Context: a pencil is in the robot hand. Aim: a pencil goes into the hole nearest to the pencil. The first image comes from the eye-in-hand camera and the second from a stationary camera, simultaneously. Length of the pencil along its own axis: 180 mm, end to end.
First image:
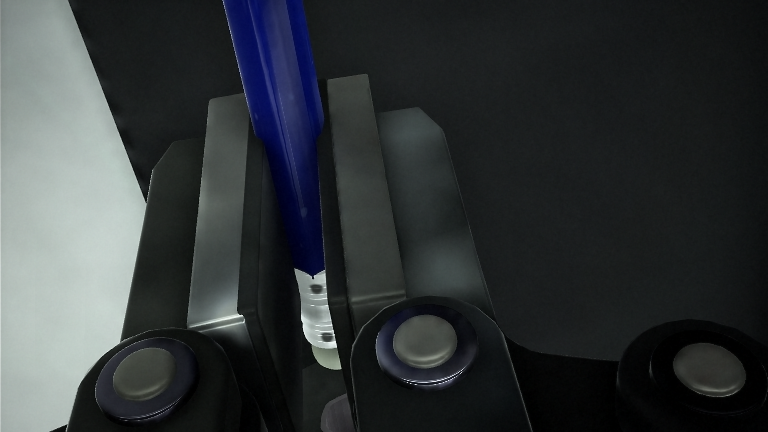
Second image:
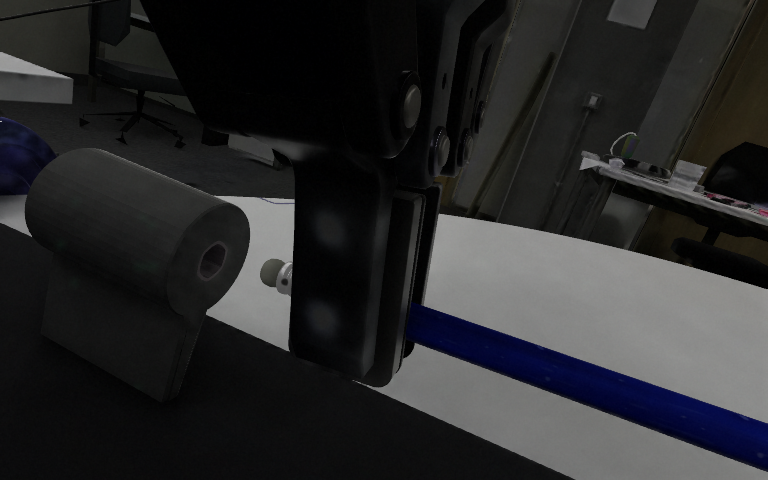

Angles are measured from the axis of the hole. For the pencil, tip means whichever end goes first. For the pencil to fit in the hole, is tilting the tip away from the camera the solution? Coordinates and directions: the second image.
No
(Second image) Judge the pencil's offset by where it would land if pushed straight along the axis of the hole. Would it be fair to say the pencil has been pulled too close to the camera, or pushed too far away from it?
pulled
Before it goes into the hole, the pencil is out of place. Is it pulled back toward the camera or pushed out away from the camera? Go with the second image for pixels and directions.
Pulled back
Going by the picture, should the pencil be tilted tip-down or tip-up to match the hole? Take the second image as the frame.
tip-up
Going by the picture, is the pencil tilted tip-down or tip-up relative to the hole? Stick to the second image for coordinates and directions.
tip-down
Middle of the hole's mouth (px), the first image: (355, 415)
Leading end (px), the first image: (339, 360)
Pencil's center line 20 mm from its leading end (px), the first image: (313, 235)
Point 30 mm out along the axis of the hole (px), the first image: (317, 231)
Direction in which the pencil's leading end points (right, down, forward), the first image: [0.12, 0.80, 0.59]
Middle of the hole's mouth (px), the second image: (212, 261)
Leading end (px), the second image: (263, 269)
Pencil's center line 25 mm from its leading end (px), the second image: (368, 306)
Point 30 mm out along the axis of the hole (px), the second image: (329, 314)
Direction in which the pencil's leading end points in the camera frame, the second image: [-0.92, -0.28, 0.28]
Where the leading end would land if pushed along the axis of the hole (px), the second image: (215, 247)
